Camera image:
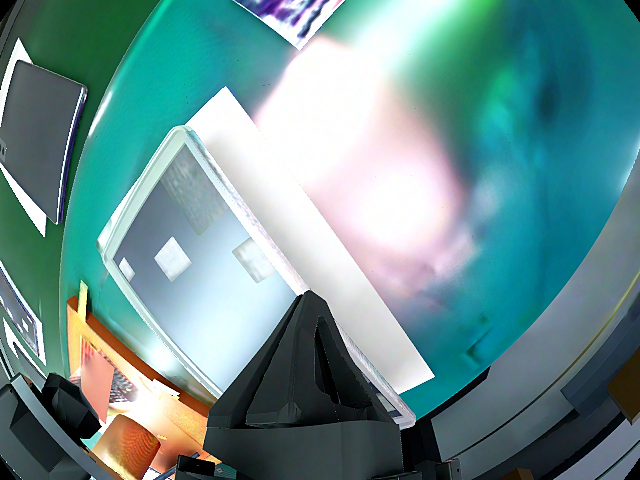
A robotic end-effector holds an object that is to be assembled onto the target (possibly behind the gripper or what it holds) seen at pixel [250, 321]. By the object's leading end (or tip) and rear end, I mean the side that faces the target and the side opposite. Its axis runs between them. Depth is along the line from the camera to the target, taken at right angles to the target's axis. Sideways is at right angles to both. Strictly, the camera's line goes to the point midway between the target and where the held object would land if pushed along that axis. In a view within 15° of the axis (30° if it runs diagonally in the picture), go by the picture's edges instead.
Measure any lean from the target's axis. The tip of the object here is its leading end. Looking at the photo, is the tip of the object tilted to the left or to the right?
To the right.

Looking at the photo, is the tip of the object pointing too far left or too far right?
It's pointing too far right.

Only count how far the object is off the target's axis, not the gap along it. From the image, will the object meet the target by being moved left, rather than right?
No

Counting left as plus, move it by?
-3.2 mm

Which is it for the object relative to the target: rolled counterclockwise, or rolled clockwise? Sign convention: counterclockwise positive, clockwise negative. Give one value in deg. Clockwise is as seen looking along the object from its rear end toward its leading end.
1

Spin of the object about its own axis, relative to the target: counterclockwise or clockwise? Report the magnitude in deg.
1° counterclockwise

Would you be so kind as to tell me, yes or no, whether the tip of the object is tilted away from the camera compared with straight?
No

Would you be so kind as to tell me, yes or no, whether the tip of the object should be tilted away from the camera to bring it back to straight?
Yes

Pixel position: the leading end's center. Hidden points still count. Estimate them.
(236, 341)

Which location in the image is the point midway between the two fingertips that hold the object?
(311, 298)

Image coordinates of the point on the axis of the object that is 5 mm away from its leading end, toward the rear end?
(233, 346)

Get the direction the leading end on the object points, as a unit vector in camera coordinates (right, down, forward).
[0.26, -0.38, 0.89]

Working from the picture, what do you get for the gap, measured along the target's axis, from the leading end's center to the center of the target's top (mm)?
28.1

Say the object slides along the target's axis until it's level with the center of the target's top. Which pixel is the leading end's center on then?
(247, 320)

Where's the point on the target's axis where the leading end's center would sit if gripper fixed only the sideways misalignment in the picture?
(240, 343)

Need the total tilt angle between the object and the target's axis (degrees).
13
